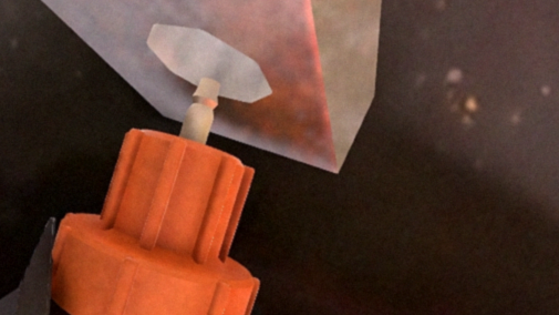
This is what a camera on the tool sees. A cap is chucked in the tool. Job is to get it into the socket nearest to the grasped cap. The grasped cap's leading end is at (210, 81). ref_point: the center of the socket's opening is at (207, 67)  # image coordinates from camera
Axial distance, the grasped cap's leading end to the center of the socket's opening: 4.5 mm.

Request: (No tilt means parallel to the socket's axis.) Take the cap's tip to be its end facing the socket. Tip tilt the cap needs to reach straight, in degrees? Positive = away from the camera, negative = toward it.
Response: +3.9°

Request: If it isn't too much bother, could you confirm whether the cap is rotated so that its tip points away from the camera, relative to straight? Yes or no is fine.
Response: No

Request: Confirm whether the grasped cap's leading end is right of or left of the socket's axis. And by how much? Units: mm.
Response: right, 2.9 mm

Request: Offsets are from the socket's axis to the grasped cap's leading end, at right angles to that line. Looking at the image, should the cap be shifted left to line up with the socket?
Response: Yes

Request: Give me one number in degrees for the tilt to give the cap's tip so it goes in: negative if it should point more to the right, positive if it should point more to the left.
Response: -8.6°

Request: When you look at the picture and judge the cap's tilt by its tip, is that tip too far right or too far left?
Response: The tip is too far left.

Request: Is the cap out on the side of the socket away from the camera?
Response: No
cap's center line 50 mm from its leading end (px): (161, 237)
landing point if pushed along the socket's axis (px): (217, 68)
